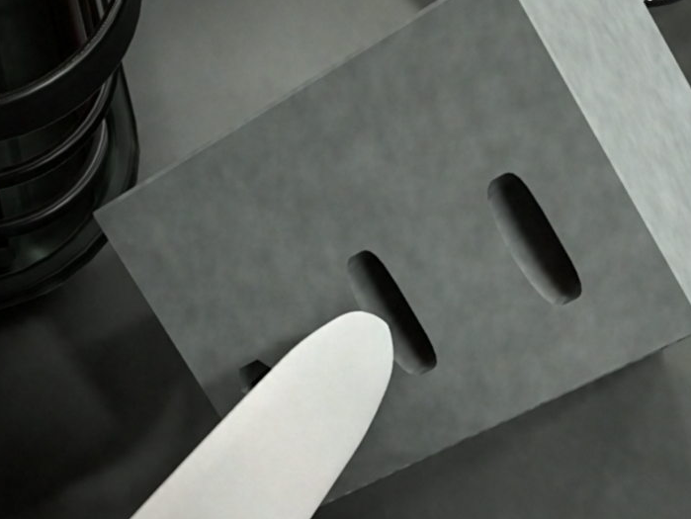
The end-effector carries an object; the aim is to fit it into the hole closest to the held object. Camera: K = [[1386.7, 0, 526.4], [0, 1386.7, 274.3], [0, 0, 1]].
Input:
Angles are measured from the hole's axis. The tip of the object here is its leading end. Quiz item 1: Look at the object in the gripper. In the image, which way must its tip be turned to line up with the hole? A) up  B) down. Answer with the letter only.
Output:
B

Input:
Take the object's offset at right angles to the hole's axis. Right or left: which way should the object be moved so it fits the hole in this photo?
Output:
left

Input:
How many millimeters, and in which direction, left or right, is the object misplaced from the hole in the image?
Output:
5.3 mm, right

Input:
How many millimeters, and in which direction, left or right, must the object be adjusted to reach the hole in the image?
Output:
5.3 mm, left

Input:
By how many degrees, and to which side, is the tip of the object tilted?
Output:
2° to the left

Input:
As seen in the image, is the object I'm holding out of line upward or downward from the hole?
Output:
upward

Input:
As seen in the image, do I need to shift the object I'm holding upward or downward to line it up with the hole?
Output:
downward
